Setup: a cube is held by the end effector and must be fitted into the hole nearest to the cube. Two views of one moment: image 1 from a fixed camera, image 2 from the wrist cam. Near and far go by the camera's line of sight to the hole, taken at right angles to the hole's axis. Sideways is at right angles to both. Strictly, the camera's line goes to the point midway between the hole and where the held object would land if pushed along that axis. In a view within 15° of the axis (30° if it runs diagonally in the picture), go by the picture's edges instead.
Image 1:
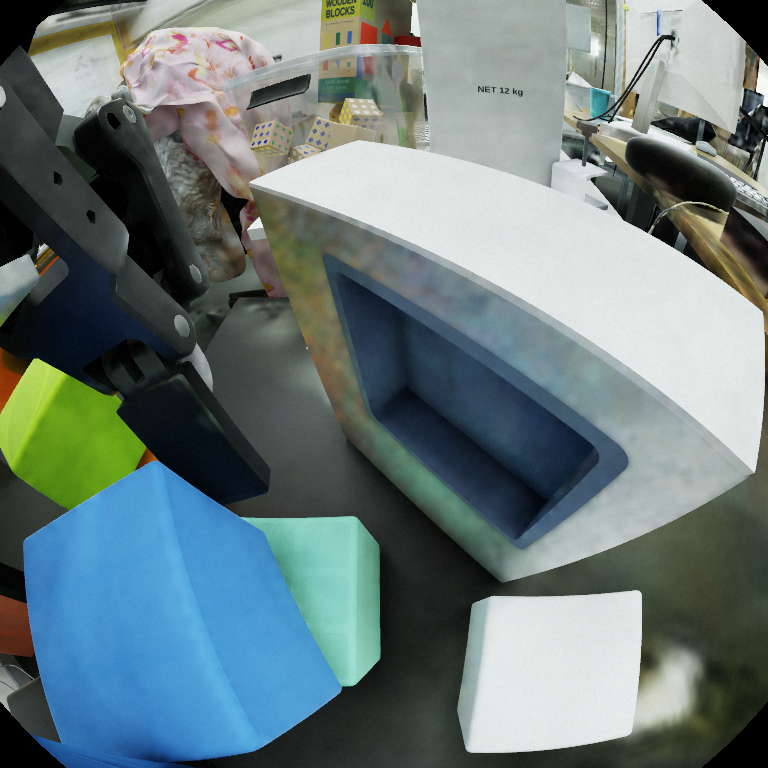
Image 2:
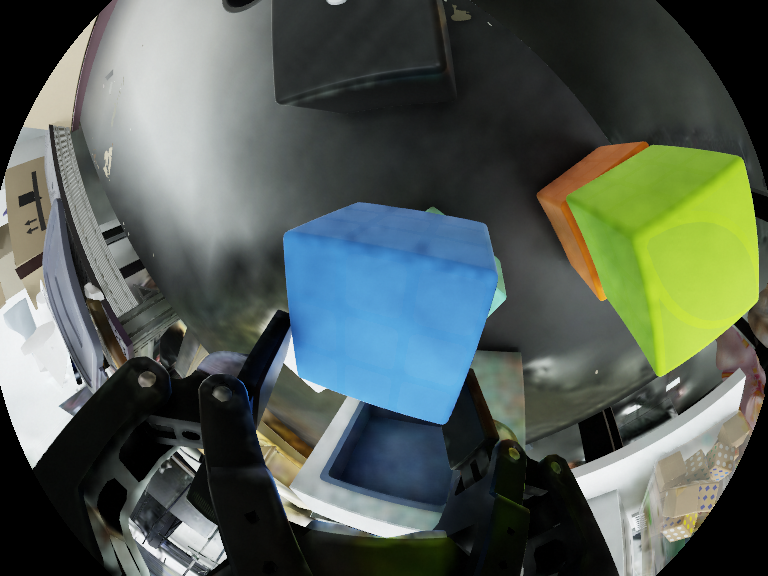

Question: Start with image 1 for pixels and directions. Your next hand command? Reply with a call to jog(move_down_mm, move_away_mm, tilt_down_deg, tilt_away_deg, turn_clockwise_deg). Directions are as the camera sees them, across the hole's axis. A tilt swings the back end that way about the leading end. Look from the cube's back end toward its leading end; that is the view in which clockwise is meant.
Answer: jog(-3.5, -6.6, 12, -4, 1)

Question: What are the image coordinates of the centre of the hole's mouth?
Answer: (441, 428)

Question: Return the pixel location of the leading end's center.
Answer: (259, 603)

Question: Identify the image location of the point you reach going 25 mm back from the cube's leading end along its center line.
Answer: (182, 633)

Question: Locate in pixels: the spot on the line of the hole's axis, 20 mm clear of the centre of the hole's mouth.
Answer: (378, 485)

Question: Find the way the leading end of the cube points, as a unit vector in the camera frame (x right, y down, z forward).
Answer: [0.86, -0.46, 0.21]

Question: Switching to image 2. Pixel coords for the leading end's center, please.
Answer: (388, 357)

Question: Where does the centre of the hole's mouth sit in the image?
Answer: (399, 446)

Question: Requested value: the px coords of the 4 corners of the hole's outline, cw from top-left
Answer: (367, 399), (465, 414), (444, 506), (324, 474)

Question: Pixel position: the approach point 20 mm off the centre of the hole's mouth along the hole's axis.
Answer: (395, 426)

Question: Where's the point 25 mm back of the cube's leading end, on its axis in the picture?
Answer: (394, 308)

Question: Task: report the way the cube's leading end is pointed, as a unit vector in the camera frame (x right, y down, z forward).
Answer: [-0.08, 0.88, 0.47]

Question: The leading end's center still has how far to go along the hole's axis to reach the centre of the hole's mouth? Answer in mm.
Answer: 59.6 mm

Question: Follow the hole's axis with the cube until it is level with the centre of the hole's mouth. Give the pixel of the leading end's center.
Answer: (400, 436)

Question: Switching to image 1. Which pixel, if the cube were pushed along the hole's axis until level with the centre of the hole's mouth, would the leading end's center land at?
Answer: (444, 445)
